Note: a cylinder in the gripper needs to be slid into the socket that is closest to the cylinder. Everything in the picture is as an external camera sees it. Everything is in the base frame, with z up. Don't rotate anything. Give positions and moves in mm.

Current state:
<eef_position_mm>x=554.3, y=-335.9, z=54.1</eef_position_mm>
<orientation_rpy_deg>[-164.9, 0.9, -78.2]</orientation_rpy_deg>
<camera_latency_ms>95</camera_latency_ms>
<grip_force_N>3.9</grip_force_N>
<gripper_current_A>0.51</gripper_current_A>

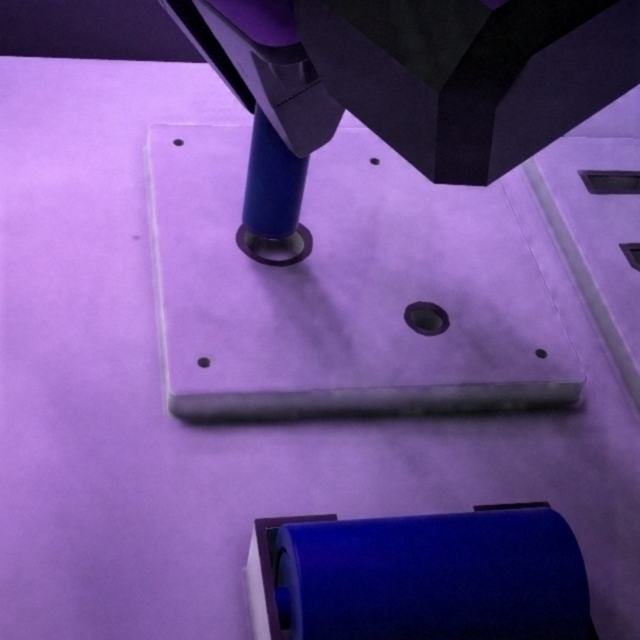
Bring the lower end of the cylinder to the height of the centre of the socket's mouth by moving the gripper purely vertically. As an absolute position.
x=554.3, y=-335.9, z=46.4
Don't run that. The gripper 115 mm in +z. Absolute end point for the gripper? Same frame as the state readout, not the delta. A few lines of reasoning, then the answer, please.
Now at x=554.3, y=-335.9, z=54.1
Move by x=0.0, y=0.0, z=115.0
x: 554.3 + 0.0 = 554.3
y: -335.9 + 0.0 = -335.9
z: 54.1 + 115.0 = 169.1
=> x=554.3, y=-335.9, z=169.1
